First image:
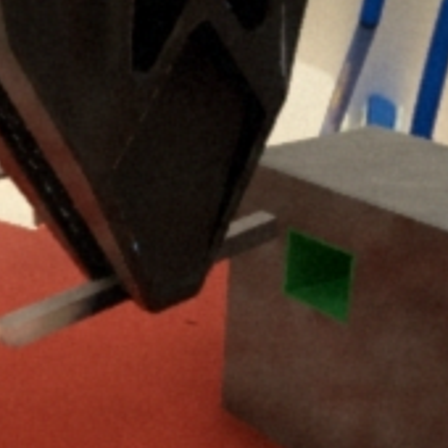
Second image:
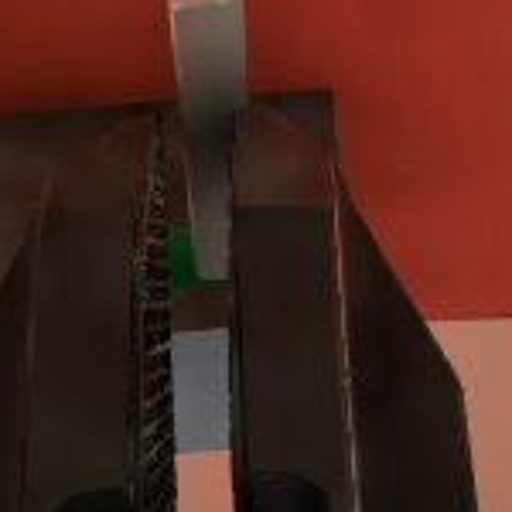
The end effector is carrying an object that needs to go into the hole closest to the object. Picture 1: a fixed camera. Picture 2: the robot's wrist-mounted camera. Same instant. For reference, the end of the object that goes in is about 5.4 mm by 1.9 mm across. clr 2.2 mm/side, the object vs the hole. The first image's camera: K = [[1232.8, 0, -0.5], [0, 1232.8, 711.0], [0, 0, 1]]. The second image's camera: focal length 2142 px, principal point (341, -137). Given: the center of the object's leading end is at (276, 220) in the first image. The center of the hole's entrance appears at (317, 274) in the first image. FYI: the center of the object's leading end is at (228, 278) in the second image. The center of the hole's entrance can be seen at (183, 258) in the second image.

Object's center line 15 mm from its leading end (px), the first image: (146, 274)
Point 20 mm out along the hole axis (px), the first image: (144, 316)
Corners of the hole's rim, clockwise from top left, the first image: (290, 230), (352, 255), (344, 320), (285, 292)
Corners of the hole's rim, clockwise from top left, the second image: (129, 236), (234, 227), (238, 280), (130, 290)
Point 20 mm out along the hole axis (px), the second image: (167, 111)
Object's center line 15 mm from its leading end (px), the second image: (220, 148)
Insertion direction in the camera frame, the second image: [0.02, 0.75, 0.66]
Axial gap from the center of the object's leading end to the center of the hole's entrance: 2.5 mm
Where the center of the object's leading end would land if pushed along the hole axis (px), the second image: (230, 295)
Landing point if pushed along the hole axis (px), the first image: (296, 216)

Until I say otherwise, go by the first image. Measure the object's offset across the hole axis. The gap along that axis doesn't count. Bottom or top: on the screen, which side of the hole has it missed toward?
top

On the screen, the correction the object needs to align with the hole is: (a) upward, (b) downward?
(b) downward

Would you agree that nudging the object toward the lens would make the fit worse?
No

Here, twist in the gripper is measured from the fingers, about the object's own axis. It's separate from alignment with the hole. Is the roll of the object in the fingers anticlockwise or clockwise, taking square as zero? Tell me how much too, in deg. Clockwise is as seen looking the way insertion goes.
14° anticlockwise

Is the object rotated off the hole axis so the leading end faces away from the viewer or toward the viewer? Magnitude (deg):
4° toward

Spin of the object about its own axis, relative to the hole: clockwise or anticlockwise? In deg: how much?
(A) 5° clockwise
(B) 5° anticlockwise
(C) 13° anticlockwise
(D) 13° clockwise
C

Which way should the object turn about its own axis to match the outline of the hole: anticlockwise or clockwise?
Clockwise

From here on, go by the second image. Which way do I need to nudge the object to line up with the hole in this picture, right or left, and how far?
Left, 3.9 mm

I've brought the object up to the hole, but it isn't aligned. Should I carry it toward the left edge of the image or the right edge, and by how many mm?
The left edge, 3.9 mm
